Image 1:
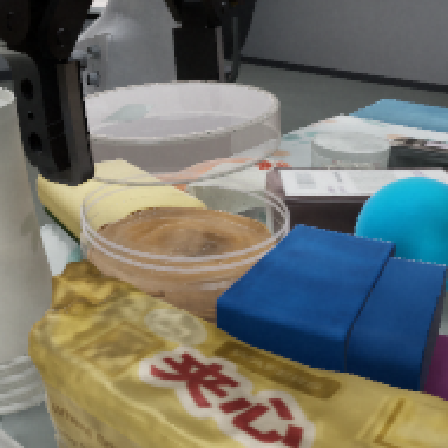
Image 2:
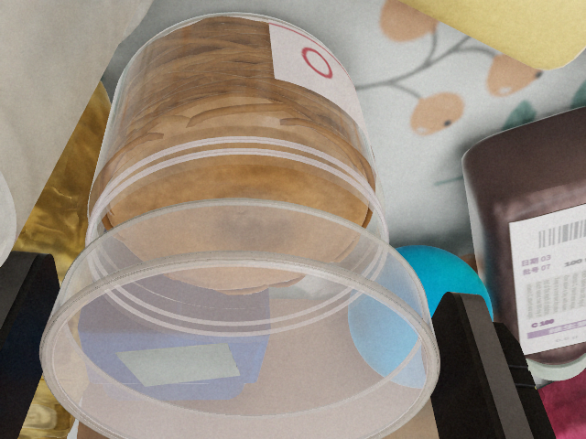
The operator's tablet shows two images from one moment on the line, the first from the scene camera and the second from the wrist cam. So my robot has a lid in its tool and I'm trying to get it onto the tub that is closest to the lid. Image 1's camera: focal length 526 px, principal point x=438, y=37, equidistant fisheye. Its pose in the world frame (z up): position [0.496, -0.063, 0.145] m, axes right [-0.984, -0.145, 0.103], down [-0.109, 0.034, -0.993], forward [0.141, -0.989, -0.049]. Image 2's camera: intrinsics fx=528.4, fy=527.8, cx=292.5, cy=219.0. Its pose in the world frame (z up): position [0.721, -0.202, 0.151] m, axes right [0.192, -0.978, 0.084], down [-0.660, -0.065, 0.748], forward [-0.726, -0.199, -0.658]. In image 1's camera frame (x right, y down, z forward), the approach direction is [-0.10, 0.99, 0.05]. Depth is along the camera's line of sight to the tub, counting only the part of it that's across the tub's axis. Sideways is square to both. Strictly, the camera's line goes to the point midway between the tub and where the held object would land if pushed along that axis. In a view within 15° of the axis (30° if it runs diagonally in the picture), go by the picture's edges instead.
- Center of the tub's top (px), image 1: x=184, y=207
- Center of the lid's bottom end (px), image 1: x=171, y=143
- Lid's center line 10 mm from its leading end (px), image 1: x=168, y=116
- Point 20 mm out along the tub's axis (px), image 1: x=183, y=157
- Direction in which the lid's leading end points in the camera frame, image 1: [-0.01, 0.99, 0.12]
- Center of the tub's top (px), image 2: x=241, y=263
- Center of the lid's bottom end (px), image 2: x=246, y=331
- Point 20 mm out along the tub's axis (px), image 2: x=243, y=328
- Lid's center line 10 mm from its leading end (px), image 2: x=244, y=370
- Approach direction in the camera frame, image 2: [-0.08, -0.75, 0.66]
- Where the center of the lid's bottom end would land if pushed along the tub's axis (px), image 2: x=244, y=250
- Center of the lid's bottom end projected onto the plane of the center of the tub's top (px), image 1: x=172, y=204
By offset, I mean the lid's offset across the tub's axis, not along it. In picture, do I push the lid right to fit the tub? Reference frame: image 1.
Yes
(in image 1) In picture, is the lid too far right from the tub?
No
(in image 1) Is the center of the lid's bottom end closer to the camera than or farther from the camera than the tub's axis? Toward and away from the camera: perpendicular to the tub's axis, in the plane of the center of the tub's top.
Farther
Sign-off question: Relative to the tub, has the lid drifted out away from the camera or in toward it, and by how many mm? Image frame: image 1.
Out away from the camera, 3.3 mm
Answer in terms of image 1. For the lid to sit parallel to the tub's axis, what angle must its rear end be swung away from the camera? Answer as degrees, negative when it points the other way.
1.4
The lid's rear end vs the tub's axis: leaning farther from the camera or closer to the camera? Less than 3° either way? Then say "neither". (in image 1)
neither
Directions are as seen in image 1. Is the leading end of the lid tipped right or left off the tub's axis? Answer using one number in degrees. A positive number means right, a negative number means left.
6.5
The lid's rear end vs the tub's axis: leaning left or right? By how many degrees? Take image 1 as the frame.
6.5° left
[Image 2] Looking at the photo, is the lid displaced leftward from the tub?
No
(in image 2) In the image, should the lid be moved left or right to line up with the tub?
Left
